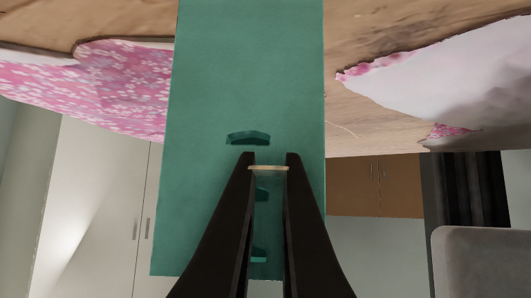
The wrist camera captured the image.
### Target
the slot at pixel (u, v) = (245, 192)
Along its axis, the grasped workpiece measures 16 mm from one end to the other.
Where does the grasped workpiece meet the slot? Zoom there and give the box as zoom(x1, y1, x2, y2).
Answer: zoom(200, 80, 380, 260)
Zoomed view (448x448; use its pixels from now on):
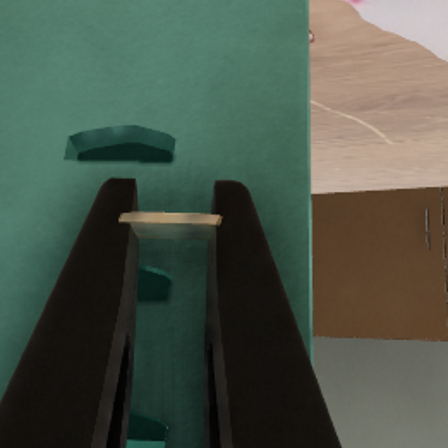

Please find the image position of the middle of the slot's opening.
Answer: (113, 280)

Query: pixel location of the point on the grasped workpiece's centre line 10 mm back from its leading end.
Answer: (170, 224)

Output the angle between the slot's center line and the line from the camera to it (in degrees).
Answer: 6

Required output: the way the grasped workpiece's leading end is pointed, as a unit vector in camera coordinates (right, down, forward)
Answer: [0.02, 0.19, 0.98]

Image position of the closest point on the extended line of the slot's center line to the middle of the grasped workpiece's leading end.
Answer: (106, 275)

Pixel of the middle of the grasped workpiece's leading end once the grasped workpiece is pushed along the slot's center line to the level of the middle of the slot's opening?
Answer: (171, 244)

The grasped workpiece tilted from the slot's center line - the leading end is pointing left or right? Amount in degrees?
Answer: 0°

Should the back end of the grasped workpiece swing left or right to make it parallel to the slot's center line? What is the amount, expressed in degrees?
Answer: 0°

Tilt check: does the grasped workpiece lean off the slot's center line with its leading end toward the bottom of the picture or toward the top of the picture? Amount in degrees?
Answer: 1° up

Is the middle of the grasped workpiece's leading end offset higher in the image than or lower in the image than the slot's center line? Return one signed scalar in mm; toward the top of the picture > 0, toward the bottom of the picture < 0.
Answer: 4.6

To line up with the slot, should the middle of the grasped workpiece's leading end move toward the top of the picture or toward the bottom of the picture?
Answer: Down
